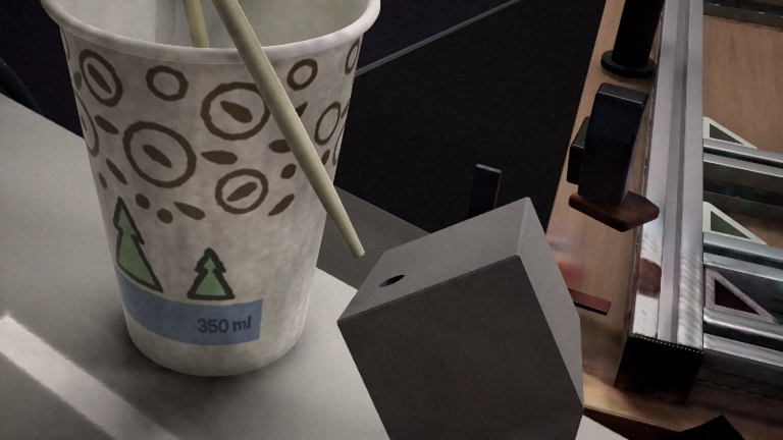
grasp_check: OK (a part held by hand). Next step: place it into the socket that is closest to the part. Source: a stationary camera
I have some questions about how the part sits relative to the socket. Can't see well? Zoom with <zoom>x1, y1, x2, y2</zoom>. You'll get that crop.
<zoom>270, 160, 460, 350</zoom>
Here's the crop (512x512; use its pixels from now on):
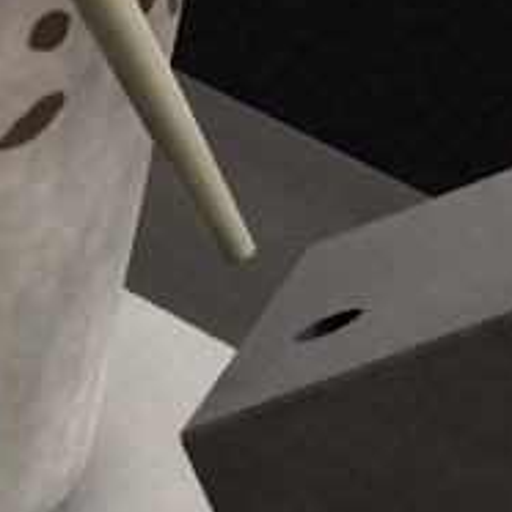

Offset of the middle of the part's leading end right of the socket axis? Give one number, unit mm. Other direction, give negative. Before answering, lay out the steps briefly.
Leading end at (242, 260), socket at (327, 325)
Gap along the axis ≈ 8.6 mm
Pushed straight in, it lands at (283, 351)
Its miss has a component of 50.3 px left
Scale that way ≈ 11.78 px/mm
Offset = 50.3 / 11.78 = 4.3 mm
So: -4.3

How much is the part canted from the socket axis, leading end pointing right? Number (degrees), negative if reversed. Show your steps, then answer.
Leading end at (242, 260)
10 mm back along its center line: (187, 155)
If it were straight, that would be at (194, 152)
The difference has a component of 7.3 px left
At about 11.97 px/mm, that's 7.3 / 11.97 = 0.6 mm
Its back end leans asin(0.6 / 10) = 3° that way, so its leading end points right
So: 3

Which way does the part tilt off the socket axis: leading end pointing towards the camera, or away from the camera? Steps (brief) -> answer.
Leading end at (242, 260)
10 mm back along its center line: (187, 155)
If it were straight, that would be at (194, 152)
The difference has a component of 1.7 px away from the camera
At about 1.47 px/mm, that's 1.7 / 1.47 = 1.2 mm
Its back end leans asin(1.2 / 10) = 7° that way, so its leading end points towards the camera
So: towards

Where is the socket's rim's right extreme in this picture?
(362, 309)

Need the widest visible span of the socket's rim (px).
77 px

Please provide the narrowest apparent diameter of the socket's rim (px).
16 px

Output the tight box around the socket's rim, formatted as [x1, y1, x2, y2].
[292, 308, 363, 343]

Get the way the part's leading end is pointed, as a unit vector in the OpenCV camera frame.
[0.46, 0.89, 0.03]

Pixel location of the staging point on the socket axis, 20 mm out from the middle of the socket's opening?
(232, 114)

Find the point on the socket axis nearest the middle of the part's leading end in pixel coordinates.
(287, 235)

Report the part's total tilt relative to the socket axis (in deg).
8 degrees
